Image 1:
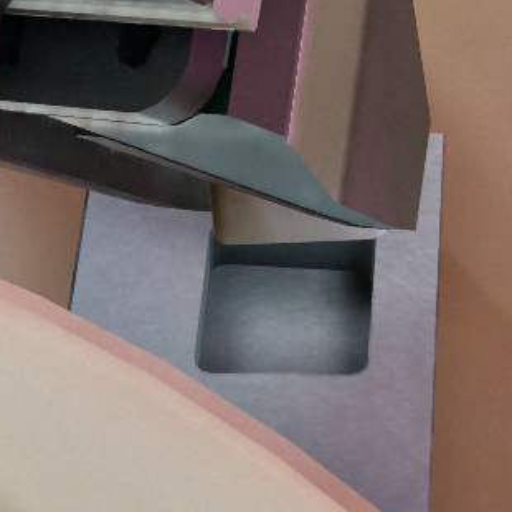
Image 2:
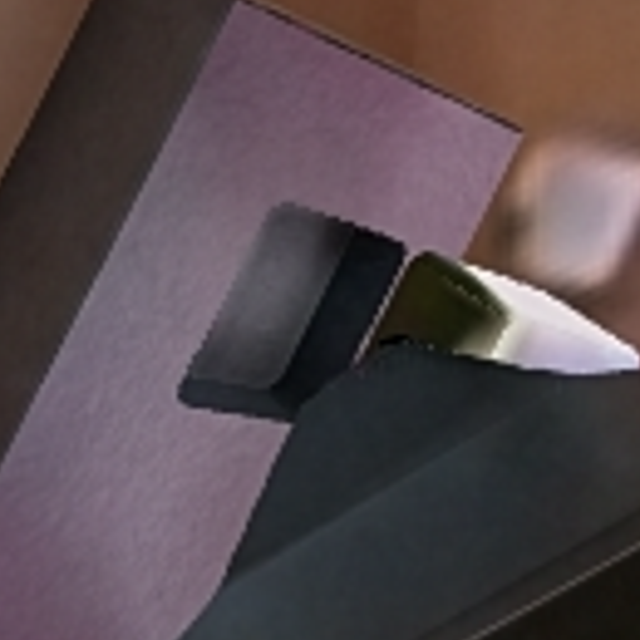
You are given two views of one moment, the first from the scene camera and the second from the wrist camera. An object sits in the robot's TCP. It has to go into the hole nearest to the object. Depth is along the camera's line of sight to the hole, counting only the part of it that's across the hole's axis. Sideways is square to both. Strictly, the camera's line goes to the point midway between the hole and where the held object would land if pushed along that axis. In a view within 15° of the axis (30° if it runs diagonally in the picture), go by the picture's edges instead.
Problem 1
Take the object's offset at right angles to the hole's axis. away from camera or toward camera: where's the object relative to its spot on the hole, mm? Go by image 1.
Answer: away from camera, 3.6 mm

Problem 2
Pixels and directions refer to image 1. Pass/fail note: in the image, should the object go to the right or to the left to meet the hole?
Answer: To the left

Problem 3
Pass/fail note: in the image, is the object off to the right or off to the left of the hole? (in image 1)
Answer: Off to the right

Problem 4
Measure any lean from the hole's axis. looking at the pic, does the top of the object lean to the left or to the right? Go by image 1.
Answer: left

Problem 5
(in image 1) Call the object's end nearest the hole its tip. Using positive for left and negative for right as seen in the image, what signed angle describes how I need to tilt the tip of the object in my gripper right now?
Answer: 4°

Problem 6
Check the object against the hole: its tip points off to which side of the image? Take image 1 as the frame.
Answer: Right
